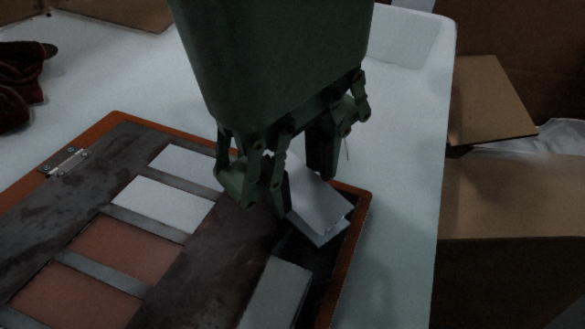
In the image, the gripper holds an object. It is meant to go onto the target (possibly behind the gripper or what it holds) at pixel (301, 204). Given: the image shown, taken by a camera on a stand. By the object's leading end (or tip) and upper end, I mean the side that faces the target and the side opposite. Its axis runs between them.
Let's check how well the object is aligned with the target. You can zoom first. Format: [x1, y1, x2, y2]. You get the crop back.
[250, 150, 410, 310]
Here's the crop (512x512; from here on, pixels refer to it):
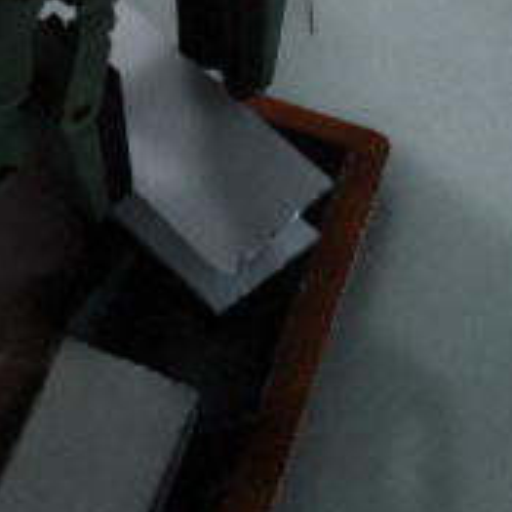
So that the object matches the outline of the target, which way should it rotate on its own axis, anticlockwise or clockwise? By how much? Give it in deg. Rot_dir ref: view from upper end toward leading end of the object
Anticlockwise, 1°
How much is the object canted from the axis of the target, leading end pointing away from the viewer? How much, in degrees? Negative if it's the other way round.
12
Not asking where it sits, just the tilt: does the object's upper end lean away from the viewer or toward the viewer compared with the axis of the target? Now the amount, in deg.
Toward, 12°
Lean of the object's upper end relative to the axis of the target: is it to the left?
Yes
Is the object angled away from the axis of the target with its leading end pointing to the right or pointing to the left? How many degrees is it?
Right, 6°
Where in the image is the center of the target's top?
[163, 175]
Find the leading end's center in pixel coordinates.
[168, 130]
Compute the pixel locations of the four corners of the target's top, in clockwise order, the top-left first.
[15, 121], [118, 63], [322, 233], [218, 311]
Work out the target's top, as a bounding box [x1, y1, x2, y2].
[15, 63, 322, 311]
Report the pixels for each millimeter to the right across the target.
4.0
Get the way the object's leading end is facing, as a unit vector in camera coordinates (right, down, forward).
[0.07, 0.59, 0.81]
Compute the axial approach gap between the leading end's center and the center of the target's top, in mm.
17 mm
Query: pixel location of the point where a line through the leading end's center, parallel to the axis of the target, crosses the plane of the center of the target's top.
[162, 177]
